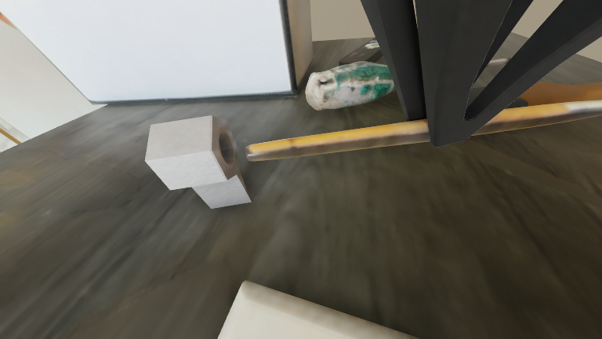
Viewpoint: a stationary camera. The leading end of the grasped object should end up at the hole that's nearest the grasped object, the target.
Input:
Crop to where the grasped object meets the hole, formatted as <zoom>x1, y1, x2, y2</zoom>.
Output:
<zoom>210, 90, 330, 210</zoom>
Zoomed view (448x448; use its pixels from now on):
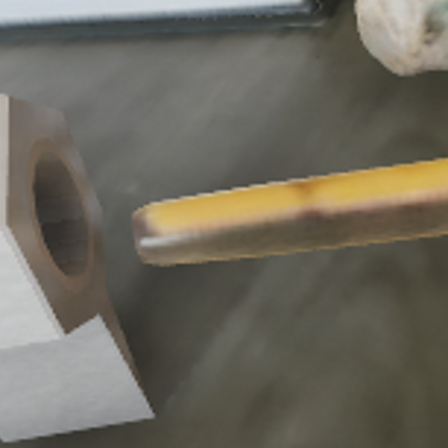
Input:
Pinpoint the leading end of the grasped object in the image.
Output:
(140, 236)
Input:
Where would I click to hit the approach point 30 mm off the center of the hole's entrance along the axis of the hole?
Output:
(325, 174)
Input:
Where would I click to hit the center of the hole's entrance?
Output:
(63, 216)
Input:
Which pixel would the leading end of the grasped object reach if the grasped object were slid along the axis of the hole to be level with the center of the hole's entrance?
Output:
(87, 244)
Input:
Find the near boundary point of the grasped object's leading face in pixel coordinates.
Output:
(132, 238)
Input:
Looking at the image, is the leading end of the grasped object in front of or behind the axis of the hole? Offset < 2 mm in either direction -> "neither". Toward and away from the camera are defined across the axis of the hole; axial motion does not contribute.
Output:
Behind
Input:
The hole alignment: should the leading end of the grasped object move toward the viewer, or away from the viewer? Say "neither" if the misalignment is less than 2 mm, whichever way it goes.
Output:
Toward
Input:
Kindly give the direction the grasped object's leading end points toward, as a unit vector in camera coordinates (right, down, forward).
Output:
[-0.99, 0.13, -0.05]
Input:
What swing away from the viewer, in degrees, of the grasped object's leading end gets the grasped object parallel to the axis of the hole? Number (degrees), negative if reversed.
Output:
+1
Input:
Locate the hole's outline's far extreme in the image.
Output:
(85, 214)
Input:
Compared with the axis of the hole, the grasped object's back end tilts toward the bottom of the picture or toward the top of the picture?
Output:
Down
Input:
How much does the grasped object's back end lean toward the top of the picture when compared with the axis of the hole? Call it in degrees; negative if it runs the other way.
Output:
-2
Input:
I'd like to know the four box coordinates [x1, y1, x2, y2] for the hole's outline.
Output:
[33, 152, 88, 278]
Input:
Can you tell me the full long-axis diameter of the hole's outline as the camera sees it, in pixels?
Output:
129
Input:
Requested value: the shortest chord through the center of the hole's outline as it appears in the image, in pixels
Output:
47
